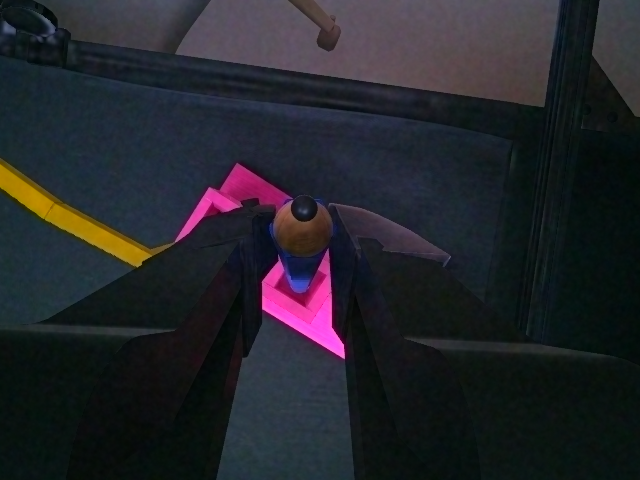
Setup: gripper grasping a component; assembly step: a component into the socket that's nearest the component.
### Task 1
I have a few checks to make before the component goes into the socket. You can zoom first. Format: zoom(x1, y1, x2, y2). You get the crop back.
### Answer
zoom(250, 220, 350, 320)
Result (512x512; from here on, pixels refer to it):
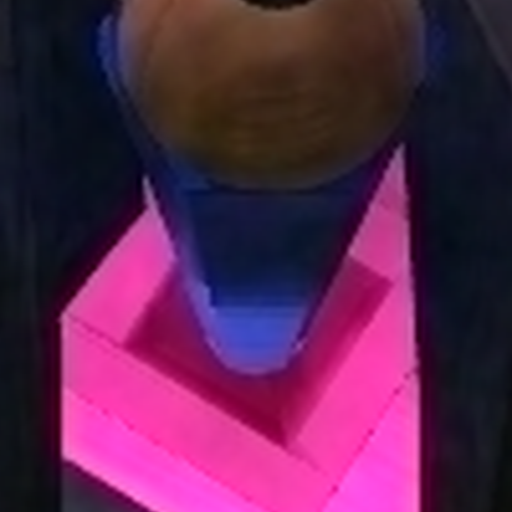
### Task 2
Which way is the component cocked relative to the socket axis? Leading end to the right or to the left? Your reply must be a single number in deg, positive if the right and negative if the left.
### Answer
2.5
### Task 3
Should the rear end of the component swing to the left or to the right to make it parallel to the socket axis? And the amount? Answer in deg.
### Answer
Right, 2.5°
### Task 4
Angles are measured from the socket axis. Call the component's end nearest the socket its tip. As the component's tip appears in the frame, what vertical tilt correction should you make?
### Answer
Tip tilted up
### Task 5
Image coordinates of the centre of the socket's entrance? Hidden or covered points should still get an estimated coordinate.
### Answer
[257, 315]
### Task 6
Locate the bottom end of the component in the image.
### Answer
[256, 323]
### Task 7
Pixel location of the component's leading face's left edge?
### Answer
[205, 324]
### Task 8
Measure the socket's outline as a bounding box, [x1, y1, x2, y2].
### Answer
[125, 185, 387, 445]
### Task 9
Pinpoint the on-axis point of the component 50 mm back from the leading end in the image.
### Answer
[257, 294]
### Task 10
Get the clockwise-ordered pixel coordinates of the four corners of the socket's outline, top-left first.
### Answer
[227, 185], [387, 285], [286, 445], [125, 346]
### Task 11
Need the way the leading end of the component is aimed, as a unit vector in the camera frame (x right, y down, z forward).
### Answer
[-0.04, 0.14, 0.99]
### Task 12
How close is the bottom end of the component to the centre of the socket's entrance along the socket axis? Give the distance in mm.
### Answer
Hard to tell when looking along the axis: about 0 to 24 mm. A look from the side would help.
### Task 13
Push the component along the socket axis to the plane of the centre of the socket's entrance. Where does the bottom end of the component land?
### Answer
[254, 320]
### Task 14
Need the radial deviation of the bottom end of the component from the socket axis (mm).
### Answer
0.6 mm
